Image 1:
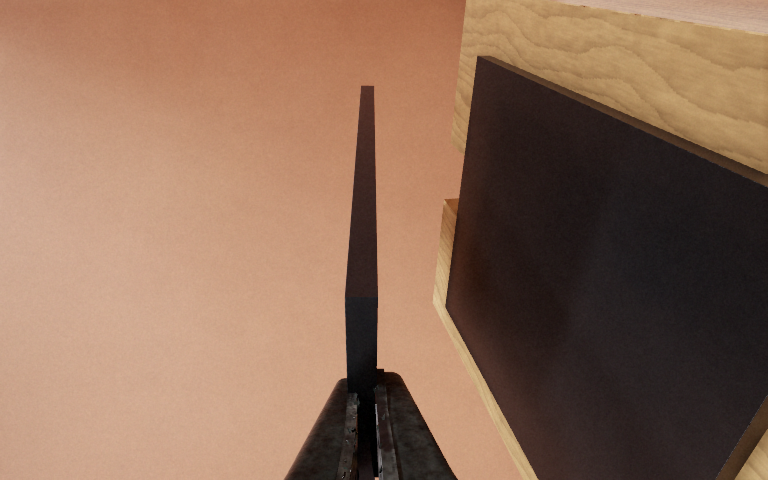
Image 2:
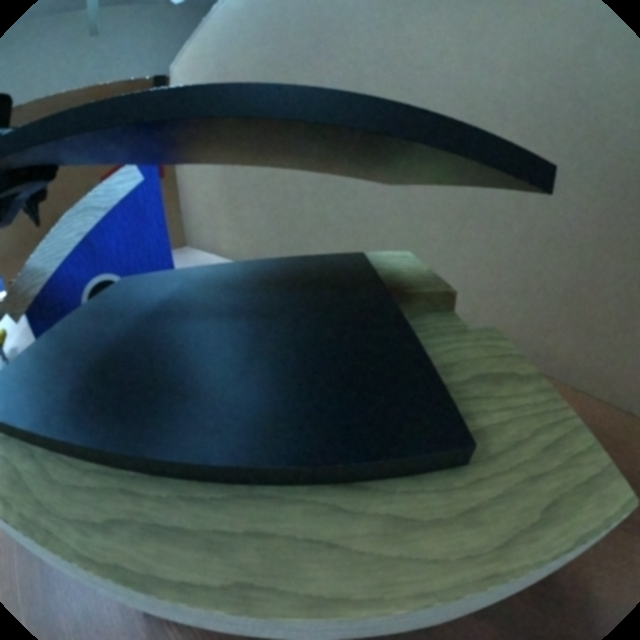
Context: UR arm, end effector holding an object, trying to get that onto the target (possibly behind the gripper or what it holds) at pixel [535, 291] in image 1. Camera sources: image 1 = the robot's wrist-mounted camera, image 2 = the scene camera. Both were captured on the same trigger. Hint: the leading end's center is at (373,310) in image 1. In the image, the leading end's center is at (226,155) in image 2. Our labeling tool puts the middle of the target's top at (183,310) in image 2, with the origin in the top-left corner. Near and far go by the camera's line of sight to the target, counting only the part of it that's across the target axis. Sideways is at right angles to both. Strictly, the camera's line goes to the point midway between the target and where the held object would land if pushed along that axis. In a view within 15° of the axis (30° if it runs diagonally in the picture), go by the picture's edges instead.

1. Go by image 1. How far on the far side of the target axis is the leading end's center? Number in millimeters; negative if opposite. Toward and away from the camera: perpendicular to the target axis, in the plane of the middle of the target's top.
22.6
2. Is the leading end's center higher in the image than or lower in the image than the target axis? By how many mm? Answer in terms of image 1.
lower, 0.4 mm
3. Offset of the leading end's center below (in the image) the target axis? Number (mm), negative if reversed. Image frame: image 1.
0.4
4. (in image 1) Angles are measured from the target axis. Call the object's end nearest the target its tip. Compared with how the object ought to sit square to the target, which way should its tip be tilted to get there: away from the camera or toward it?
Away from the camera
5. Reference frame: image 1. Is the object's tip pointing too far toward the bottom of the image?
Yes
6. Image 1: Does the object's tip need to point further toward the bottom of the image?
No
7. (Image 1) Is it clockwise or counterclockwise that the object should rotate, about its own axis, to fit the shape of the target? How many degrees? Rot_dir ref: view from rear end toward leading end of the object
counterclockwise, 1 degree
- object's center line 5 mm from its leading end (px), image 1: (357,310)
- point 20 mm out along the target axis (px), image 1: (473,298)
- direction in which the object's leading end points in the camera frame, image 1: [1.00, 0.01, 0.03]
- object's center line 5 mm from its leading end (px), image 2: (228,140)
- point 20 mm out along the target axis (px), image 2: (169,249)
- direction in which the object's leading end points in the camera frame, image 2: [-0.14, 0.89, 0.42]
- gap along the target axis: 45.6 mm
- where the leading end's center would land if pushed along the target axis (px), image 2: (244,289)
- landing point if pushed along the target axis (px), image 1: (502,296)
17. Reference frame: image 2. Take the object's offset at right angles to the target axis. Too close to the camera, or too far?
Too far.
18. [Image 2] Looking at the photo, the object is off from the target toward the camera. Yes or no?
No
